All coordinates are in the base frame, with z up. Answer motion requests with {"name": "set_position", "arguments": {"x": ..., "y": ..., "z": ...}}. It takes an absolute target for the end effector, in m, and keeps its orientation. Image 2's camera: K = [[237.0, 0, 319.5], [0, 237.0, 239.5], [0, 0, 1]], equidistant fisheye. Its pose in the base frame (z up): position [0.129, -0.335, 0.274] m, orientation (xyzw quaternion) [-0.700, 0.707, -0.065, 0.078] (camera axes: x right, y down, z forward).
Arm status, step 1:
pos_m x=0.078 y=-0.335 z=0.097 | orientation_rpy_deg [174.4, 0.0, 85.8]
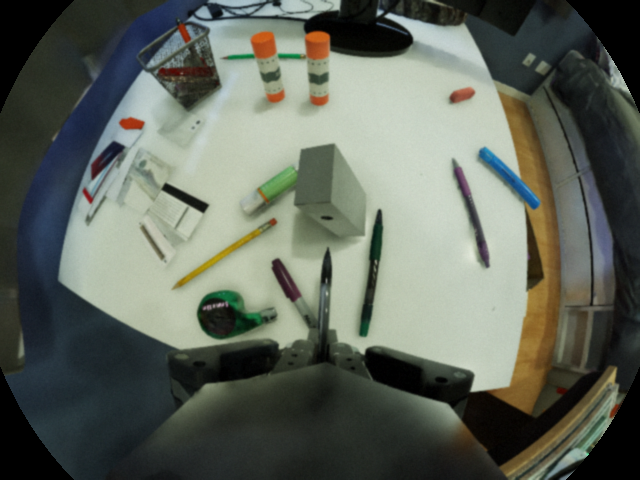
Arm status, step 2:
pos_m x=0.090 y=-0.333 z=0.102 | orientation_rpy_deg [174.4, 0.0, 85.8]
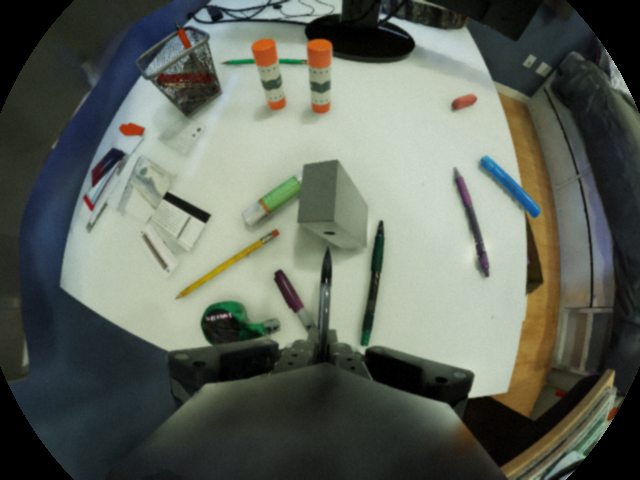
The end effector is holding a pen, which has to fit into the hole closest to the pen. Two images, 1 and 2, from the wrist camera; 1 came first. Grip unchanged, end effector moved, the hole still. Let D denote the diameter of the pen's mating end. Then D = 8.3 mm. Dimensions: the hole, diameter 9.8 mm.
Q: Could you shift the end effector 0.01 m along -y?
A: {"name": "set_position", "arguments": {"x": 0.090, "y": -0.343, "z": 0.102}}

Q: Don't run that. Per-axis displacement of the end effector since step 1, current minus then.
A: x=0.012 y=0.002 z=0.005
